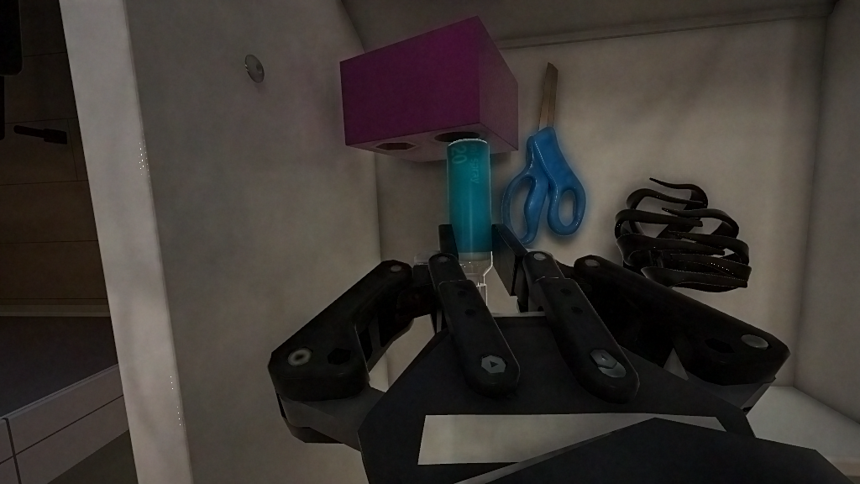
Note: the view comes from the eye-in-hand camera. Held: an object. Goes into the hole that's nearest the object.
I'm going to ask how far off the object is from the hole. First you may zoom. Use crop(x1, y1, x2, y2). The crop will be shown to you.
crop(360, 60, 590, 290)
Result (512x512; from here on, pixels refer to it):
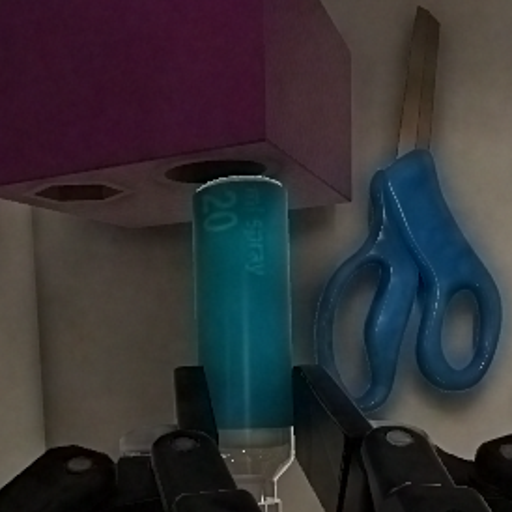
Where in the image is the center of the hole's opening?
(215, 172)
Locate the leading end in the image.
(238, 188)
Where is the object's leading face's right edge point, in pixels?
(284, 185)
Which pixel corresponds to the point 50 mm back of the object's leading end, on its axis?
(244, 390)
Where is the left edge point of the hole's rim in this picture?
(164, 175)
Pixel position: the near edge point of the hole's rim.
(213, 160)
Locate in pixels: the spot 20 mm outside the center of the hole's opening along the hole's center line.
(217, 255)
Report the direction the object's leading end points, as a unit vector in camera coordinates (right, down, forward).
[-0.03, -1.00, 0.01]
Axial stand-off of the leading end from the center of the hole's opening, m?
0.0038 m
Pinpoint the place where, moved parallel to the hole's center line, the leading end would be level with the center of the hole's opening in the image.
(238, 172)
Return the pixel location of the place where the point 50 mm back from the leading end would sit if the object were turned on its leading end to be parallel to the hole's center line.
(244, 389)
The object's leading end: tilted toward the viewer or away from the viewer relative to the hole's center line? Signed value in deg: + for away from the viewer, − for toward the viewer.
7
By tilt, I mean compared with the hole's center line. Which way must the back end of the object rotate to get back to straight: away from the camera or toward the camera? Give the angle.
Away from the camera, 7°
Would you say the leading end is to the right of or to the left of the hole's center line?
right
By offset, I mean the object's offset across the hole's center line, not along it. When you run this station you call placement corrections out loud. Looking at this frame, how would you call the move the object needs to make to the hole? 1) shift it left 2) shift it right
1
